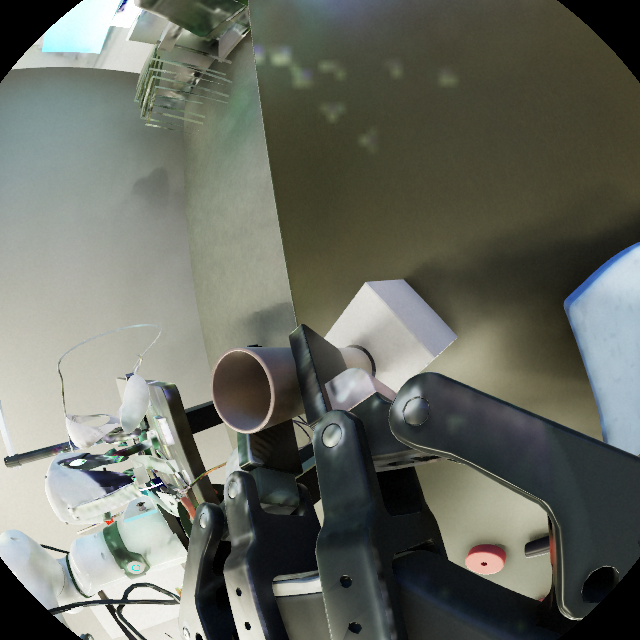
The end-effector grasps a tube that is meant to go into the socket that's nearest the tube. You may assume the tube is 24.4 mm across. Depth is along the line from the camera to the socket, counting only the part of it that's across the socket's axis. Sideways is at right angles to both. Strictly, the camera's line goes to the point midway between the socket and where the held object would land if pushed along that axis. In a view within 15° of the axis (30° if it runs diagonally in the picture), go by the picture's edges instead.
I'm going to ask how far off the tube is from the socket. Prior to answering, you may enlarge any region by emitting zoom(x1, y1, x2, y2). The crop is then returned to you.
zoom(200, 290, 440, 530)
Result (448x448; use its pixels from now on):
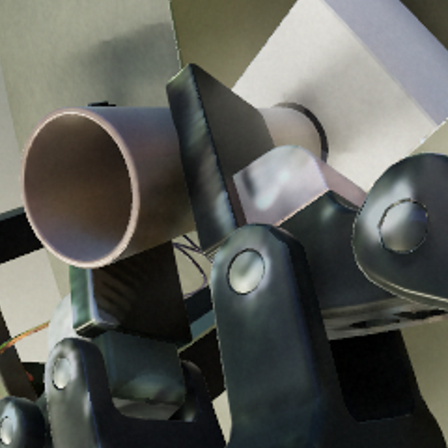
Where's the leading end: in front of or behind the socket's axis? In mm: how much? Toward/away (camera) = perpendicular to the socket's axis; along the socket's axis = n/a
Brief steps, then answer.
Leading end at (282,148), socket at (291,142)
Gap along the axis ≈ 4.9 mm
Pushed straight in, it lands at (291,143)
Its miss has a component of 0.8 px away from the viewer
Scale that way ≈ 2.55 px/mm
Offset = 0.8 / 2.55 = 0.3 mm
Final answer: behind, 0.3 mm
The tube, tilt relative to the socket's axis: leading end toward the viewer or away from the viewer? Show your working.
If it were straight, the tube would be seen about 40° from end-on
It's seen about 20° from end-on
Its rear end leans 40 - 20 = 20° toward the viewer, so its leading end points away from the viewer
Final answer: away
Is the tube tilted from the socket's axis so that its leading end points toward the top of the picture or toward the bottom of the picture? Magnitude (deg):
down, 5 degrees
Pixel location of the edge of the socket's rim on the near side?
(322,127)
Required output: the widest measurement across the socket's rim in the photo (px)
84 px
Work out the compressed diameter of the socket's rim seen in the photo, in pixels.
66 px
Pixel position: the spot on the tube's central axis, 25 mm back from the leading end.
(248,155)
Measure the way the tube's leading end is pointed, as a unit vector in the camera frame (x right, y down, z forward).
[0.44, 0.09, 0.89]
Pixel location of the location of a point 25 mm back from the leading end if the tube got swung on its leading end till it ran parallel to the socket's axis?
(226,175)
